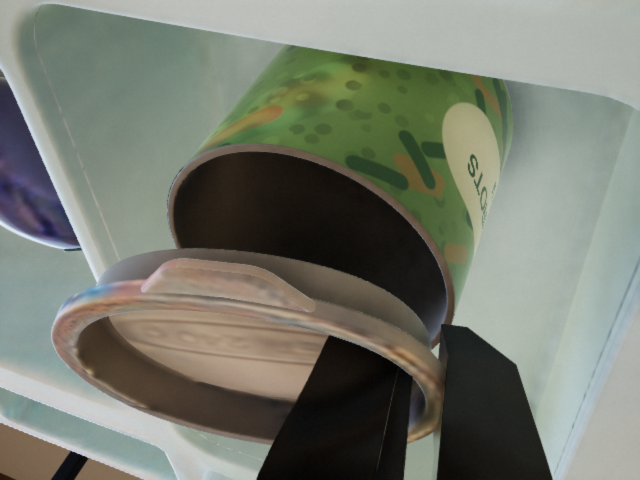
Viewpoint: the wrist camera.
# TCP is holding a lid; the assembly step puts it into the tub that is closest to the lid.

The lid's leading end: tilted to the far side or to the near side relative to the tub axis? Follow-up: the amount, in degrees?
near side, 5°
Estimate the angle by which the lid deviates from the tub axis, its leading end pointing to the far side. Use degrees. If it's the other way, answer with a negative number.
-5
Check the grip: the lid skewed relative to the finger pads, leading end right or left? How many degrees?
left, 2°
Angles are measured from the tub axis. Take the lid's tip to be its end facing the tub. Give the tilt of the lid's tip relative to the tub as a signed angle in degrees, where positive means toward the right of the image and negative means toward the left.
-16°
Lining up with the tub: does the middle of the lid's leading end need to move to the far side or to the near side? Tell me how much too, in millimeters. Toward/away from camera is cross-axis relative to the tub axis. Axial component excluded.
far side, 9.1 mm
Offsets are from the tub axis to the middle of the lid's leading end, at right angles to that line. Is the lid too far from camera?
No
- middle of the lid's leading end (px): (262, 333)
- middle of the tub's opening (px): (302, 270)
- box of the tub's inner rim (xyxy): [173, 151, 446, 362]
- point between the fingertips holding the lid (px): (426, 368)
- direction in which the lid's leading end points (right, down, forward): [0.15, -0.83, 0.54]
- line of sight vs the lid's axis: 66°
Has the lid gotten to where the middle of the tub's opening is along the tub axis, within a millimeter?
no
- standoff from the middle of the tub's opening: 22.3 mm
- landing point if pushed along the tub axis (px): (312, 243)
